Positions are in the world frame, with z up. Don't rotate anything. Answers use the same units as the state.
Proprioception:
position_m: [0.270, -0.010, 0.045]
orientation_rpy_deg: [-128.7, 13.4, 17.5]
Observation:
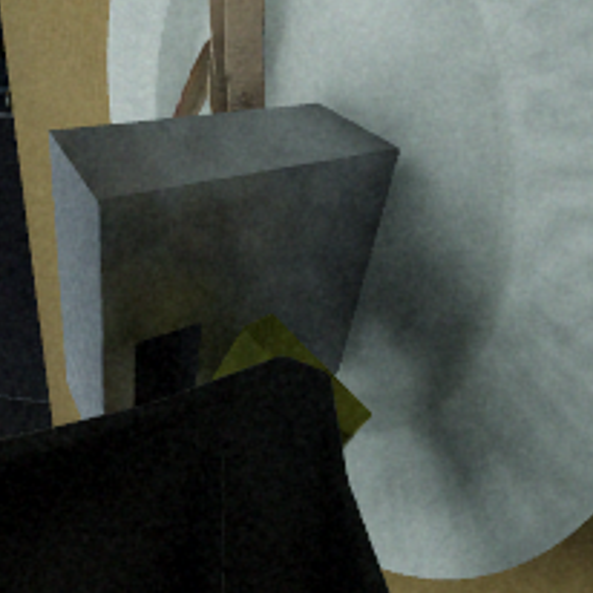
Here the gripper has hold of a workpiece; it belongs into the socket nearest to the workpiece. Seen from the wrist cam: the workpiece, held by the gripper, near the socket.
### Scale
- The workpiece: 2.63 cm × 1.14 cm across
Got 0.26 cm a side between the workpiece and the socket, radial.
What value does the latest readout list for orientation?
[-128.7, 13.4, 17.5]
